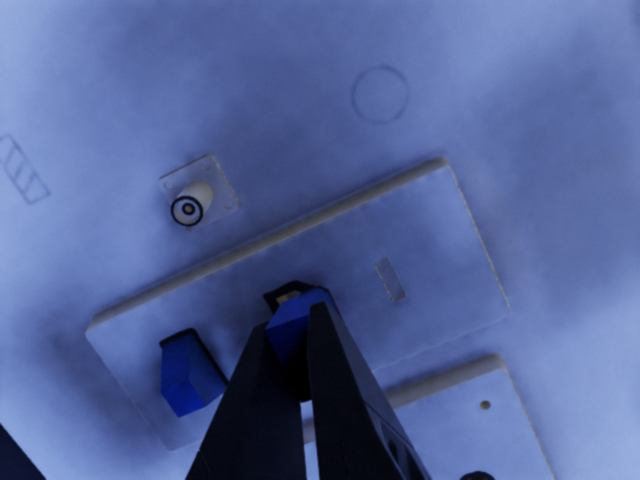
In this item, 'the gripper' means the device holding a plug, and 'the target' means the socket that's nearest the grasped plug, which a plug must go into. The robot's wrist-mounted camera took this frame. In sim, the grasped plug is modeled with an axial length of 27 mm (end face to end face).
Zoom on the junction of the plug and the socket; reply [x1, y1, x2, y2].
[250, 250, 400, 400]
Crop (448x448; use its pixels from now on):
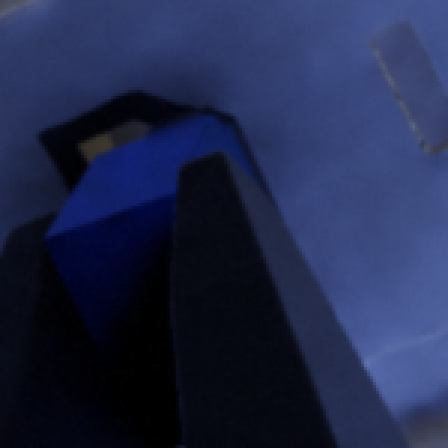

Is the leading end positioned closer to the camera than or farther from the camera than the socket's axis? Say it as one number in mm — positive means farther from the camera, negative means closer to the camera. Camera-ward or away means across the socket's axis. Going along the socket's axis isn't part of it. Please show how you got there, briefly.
Leading end at [225, 189], socket at [162, 205]
Gap along the axis ≈ 4.4 mm
Pushed straight in, it lands at [225, 167]
Its miss has a component of 41.1 px closer to the camera
Scale that way ≈ 9.14 px/mm
Offset = 41.1 / 9.14 = 4.5 mm
=> -4.5

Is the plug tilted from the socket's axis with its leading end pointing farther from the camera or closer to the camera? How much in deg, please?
Farther, 3 degrees

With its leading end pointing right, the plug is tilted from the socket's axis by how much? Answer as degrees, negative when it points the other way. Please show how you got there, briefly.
Leading end at [225, 189]
20 mm back along its center line: [179, 289]
If it were straight, that would be at [224, 303]
The difference has a component of 45.2 px left
At about 11.92 px/mm, that's 45.2 / 11.92 = 3.8 mm
Its back end leans asin(3.8 / 20) = 11° that way, so its leading end points right
=> 11
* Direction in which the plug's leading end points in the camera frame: [0.20, -0.31, 0.93]
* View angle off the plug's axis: 27 degrees
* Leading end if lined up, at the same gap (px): [160, 228]
